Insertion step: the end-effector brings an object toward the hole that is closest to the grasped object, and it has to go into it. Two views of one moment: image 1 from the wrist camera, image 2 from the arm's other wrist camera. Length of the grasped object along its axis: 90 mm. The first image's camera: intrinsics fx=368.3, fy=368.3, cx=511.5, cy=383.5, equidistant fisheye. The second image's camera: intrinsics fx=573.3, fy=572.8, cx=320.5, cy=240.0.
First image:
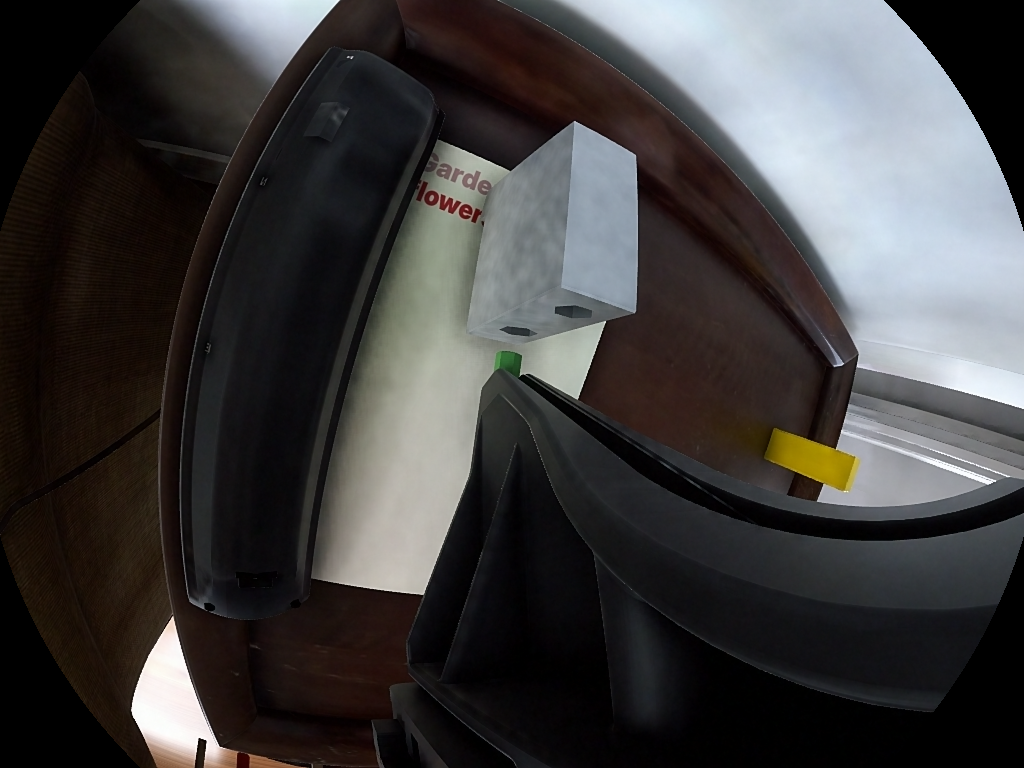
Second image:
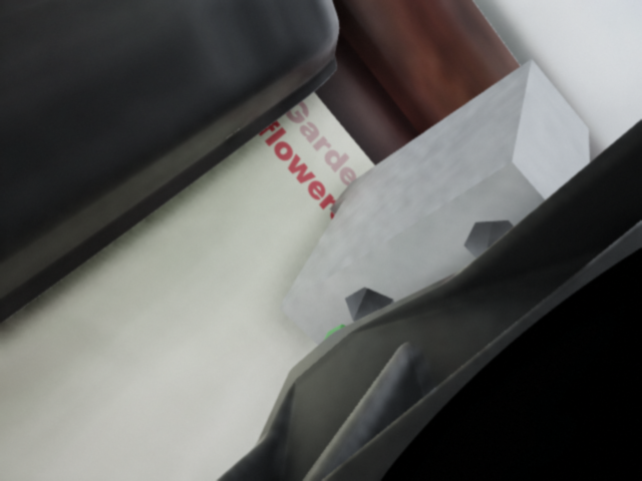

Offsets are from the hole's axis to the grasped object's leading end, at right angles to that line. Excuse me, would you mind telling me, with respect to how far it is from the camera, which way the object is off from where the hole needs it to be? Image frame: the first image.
Too far from the camera
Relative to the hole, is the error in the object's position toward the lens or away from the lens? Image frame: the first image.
Away from the lens
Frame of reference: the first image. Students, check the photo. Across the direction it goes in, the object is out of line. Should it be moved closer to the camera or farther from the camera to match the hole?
Closer
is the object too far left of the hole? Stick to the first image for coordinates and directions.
yes
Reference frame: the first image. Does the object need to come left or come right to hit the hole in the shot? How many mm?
Right, 1.9 mm
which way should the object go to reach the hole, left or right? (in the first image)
right
